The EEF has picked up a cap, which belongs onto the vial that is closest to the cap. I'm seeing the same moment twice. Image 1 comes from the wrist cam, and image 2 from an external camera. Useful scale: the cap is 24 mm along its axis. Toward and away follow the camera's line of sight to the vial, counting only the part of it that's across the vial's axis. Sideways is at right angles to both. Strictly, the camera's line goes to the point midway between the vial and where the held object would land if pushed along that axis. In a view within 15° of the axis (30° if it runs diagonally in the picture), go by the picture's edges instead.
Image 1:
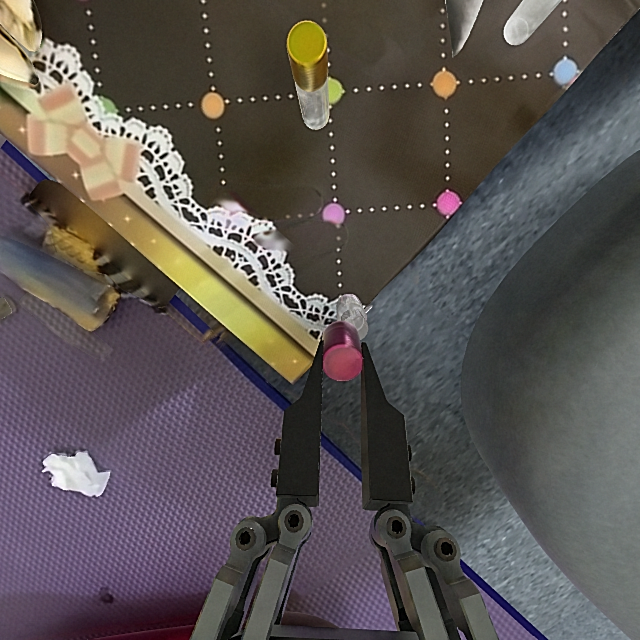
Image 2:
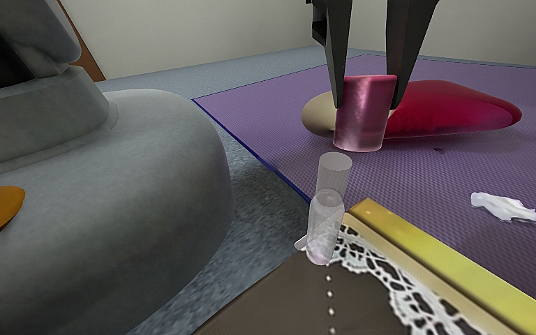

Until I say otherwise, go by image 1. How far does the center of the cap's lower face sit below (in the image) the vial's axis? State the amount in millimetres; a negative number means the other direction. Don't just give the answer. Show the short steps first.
Leading end at (340, 337), vial at (354, 328)
Gap along the axis ≈ 6.2 mm
Pushed straight on, it lands at (340, 334)
Its miss has a component of 6.4 px toward the bottom of the picture
Scale that way ≈ 2.07 px/mm
Offset = 6.4 / 2.07 = 3.1 mm
Final answer: +3.1
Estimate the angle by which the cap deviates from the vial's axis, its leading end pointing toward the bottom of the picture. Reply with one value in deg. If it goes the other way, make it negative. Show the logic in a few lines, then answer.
Leading end at (340, 337)
20 mm back along its center line: (342, 359)
If it were straight, that would be at (342, 348)
The difference has a component of 11.0 px toward the bottom of the picture
At about 2.41 px/mm, that's 11.0 / 2.41 = 4.6 mm
Its back end leans asin(4.6 / 20) = 13° that way, so its leading end points toward the top of the picture
Final answer: -13
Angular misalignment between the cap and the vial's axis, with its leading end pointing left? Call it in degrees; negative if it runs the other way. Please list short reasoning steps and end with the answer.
Leading end at (340, 337)
20 mm back along its center line: (342, 359)
If it were straight, that would be at (342, 348)
The difference has a component of 0.5 px right
At about 2.49 px/mm, that's 0.5 / 2.49 = 0.2 mm
Its back end leans asin(0.2 / 20) = 1° that way, so its leading end points left
Final answer: +1
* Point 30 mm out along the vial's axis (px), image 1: (359, 343)
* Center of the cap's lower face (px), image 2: (356, 144)
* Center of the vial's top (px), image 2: (335, 160)
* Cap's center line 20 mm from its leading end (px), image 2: (365, 87)
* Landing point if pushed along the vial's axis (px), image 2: (352, 157)
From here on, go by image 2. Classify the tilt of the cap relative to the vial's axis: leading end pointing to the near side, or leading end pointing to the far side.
Near side
